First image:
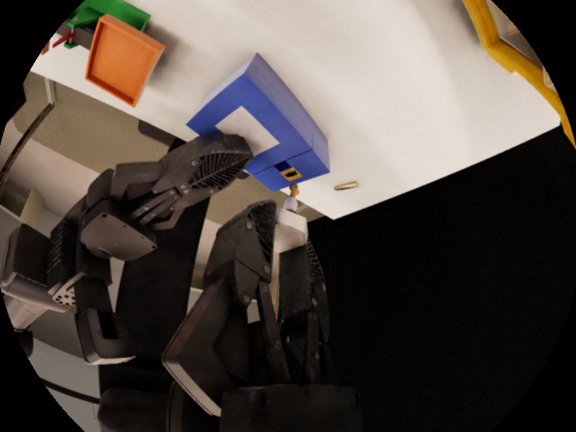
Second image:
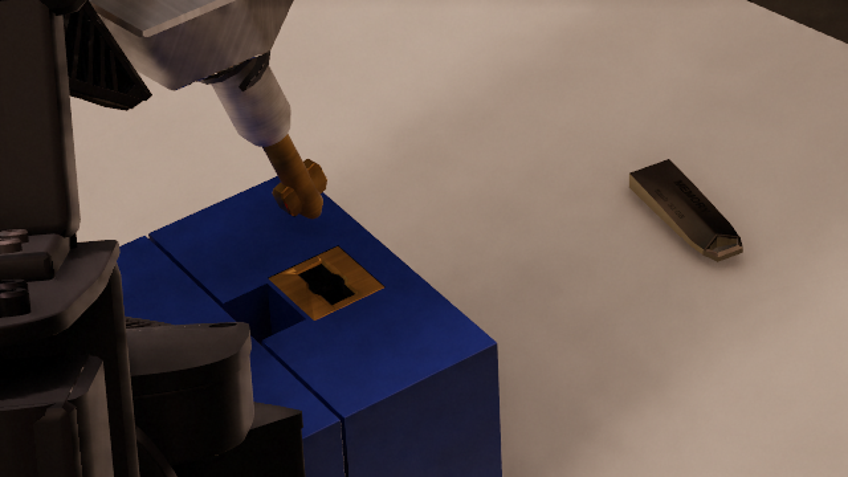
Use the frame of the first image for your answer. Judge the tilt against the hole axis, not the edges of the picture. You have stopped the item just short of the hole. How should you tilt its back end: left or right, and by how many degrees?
Right, 7°

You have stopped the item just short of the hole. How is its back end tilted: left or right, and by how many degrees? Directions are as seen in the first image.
Left, 7°

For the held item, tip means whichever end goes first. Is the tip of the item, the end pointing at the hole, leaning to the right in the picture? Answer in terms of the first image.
Yes

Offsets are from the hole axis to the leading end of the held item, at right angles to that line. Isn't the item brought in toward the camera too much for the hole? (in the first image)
Yes

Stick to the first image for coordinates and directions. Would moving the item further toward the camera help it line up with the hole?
No

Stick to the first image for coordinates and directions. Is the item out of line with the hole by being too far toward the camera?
Yes

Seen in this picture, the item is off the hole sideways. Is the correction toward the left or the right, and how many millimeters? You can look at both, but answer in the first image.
Toward the left, 5.2 mm

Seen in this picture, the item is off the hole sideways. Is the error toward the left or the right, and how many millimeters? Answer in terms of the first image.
Toward the right, 5.2 mm

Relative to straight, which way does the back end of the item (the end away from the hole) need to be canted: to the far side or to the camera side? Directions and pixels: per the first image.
Far side

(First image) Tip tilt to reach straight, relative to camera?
17° toward the camera.
